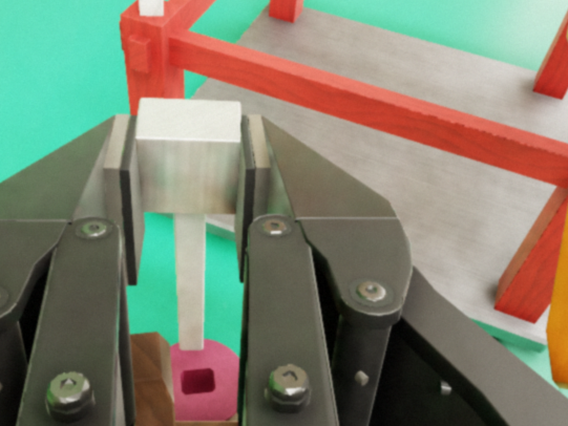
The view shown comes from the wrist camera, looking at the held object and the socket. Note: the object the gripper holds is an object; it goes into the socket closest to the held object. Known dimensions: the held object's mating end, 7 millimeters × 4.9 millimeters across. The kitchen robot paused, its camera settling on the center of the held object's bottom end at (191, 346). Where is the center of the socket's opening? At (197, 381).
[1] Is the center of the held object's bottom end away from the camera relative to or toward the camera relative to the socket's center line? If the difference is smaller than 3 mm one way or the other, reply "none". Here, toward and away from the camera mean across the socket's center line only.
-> Away

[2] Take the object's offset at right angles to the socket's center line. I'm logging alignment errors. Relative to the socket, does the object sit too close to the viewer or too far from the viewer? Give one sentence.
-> It sits too far from the viewer.

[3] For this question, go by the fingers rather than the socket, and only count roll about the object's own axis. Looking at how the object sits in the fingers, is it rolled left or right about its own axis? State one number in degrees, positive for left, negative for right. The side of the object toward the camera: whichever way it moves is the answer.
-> 2

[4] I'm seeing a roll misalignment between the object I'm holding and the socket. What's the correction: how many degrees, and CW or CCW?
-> 6° CCW

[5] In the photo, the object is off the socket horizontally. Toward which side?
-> The left side

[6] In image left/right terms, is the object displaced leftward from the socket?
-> Yes

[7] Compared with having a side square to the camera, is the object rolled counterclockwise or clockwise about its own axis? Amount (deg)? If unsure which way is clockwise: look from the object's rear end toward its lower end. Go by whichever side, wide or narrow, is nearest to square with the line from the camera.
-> 2 deg clockwise

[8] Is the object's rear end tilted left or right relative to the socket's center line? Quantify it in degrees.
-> 0 deg

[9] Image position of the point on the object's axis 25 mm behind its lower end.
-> (191, 298)

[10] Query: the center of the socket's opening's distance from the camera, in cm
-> 18.9 cm

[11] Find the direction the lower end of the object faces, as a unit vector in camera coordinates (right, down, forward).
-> [-0.08, 0.66, 0.75]

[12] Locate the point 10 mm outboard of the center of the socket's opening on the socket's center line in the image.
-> (197, 364)

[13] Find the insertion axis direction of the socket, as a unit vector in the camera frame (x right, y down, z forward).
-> [-0.08, 0.66, 0.75]

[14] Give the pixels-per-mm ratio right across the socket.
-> 3.4

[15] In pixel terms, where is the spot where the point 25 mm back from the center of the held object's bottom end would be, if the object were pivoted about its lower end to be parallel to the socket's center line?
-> (190, 298)

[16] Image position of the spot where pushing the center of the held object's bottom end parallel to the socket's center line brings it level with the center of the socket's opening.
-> (191, 356)
